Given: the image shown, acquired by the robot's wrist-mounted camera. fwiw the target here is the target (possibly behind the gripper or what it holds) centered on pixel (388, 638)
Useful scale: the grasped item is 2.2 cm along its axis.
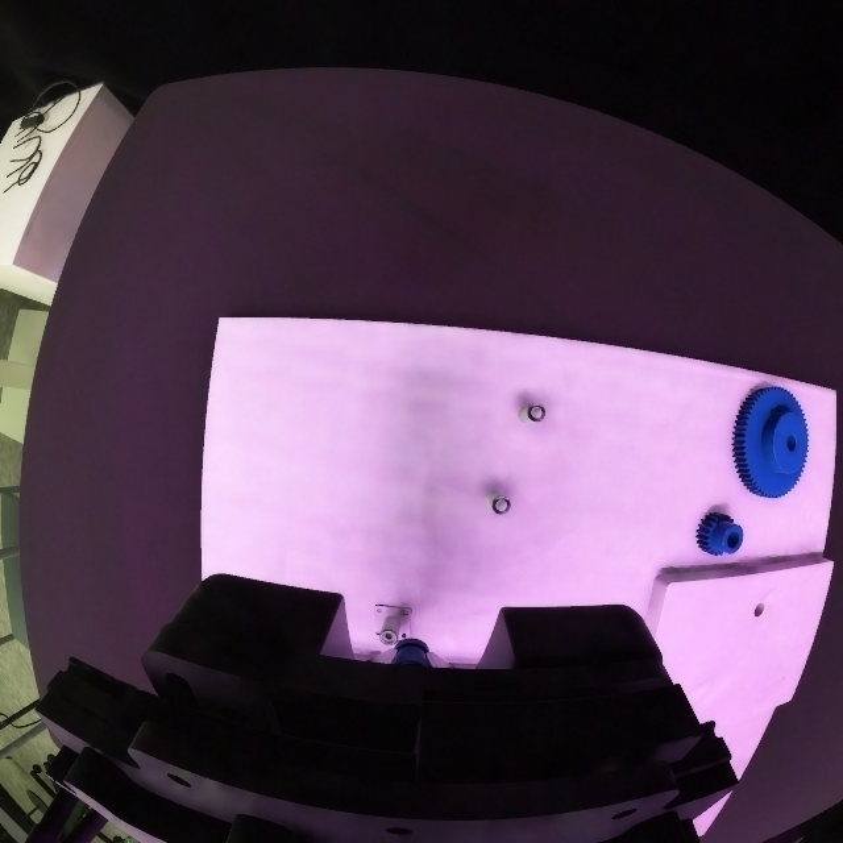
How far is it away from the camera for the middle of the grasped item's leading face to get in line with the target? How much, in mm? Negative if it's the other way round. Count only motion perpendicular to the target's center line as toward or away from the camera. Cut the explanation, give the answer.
4.6
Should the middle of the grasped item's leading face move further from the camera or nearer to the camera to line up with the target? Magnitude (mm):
4.6 mm further
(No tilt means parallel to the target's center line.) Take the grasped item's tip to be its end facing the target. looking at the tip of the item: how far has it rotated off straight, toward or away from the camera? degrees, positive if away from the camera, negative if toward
-8°
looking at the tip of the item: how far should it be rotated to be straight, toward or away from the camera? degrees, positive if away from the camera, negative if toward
+8°
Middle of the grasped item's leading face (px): (411, 651)
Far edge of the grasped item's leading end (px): (409, 664)
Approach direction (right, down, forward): [0.03, 0.04, 1.00]
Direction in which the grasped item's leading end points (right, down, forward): [0.02, -0.10, 1.00]
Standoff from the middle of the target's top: 16.5 mm
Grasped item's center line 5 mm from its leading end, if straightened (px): (411, 657)
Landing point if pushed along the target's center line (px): (413, 633)
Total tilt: 8 deg
